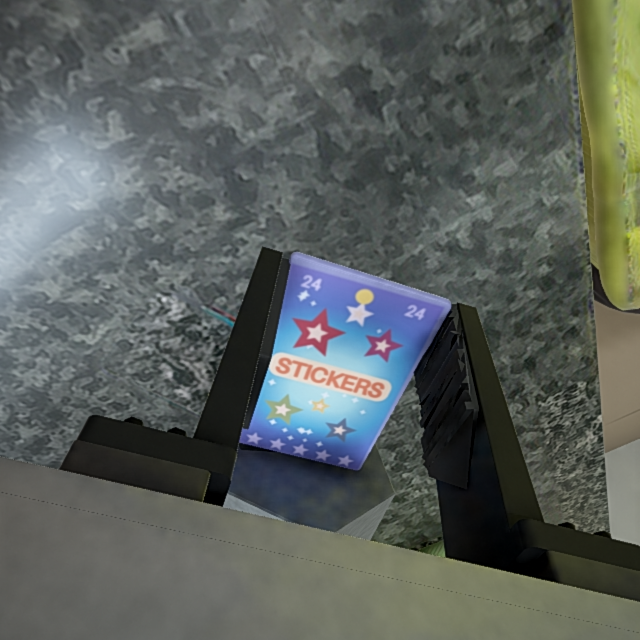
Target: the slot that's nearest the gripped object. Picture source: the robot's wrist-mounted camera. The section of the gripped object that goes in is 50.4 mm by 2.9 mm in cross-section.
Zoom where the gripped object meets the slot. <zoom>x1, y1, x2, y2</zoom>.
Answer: <zoom>100, 220, 460, 580</zoom>
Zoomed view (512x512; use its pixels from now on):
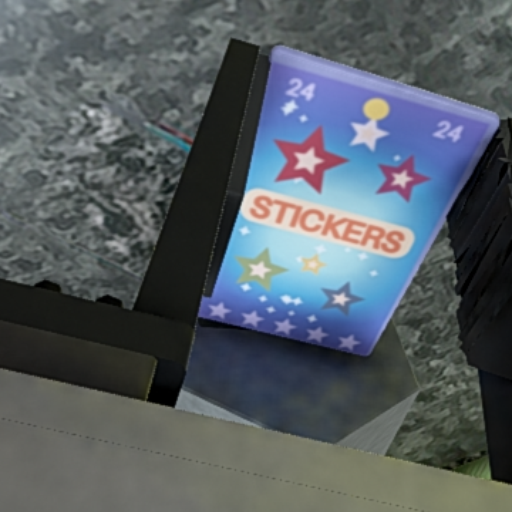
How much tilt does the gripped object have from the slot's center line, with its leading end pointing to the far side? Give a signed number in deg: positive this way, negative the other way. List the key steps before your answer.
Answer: If it were straight, the gripped object would be seen about 47° from end-on
It's seen about 41° from end-on
Its rear end leans 47 - 41 = 6° to the near side, so its leading end points to the far side
Answer: 6
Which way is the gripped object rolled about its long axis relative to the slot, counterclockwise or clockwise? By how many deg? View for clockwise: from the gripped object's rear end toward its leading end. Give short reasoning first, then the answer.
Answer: Across its leading end, its midline runs from (198, 314) to (364, 354)
Matched to the slot, that would run from (197, 332) to (361, 337)
So it's rolled about 15° clockwise
Answer: clockwise, 15 deg
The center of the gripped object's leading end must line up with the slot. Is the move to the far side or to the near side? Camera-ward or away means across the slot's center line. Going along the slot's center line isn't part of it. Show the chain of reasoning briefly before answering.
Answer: Leading end at (282, 334), slot at (287, 327)
Gap along the axis ≈ 1.6 mm
Pushed straight in, it lands at (280, 338)
Its miss has a component of 13.7 px to the near side
Scale that way ≈ 2.55 px/mm
Offset = 13.7 / 2.55 = 5.4 mm
Answer: far side
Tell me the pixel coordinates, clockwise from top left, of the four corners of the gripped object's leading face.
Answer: (199, 310), (364, 350), (364, 358), (197, 318)
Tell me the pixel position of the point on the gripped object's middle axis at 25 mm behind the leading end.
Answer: (308, 273)
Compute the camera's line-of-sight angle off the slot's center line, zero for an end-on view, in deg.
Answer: 47 deg
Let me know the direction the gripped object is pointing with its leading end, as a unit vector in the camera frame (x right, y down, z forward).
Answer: [-0.28, 0.77, 0.58]
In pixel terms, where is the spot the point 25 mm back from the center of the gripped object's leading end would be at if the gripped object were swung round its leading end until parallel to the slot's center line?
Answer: (309, 267)
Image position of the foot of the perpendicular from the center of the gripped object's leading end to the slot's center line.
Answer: (289, 322)
